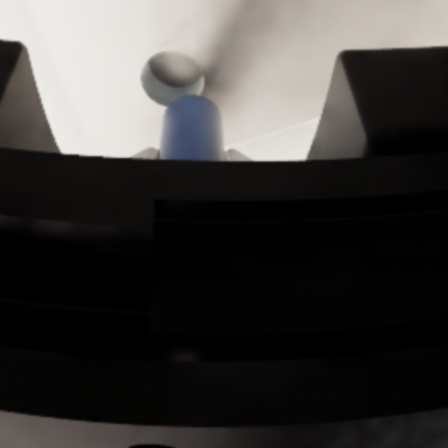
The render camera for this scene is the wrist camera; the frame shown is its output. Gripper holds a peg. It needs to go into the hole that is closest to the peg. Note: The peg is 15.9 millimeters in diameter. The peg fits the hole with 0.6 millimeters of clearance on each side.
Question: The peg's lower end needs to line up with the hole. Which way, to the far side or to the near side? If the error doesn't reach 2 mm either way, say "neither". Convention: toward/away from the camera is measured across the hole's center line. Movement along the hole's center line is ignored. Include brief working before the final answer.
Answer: Leading end at (192, 120), hole at (172, 79)
Gap along the axis ≈ 9.4 mm
Pushed straight in, it lands at (195, 106)
Its miss has a component of 20.9 px to the far side
Scale that way ≈ 3.21 px/mm
Offset = 20.9 / 3.21 = 6.5 mm
Answer: Near side
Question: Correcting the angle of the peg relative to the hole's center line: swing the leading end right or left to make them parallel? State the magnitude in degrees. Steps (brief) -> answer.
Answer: Leading end at (192, 120)
20 mm back along its center line: (191, 156)
If it were straight, that would be at (186, 157)
The difference has a component of 5.0 px right
At about 4.22 px/mm, that's 5.0 / 4.22 = 1.2 mm
Its tail end leans asin(1.2 / 20) = 3° that way, so its leading end points left
Answer: 3° right
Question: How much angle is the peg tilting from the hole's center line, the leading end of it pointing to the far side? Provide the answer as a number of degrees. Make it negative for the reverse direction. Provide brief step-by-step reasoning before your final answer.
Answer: If it were straight, the peg would be seen about 27° from end-on
It's seen about 26° from end-on
Its tail end leans 27 - 26 = 1° to the near side, so its leading end points to the far side
Answer: 1
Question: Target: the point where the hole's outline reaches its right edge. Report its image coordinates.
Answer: (203, 86)
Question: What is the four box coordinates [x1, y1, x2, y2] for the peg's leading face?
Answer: [162, 94, 222, 146]
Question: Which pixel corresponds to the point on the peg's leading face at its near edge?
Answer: (198, 94)
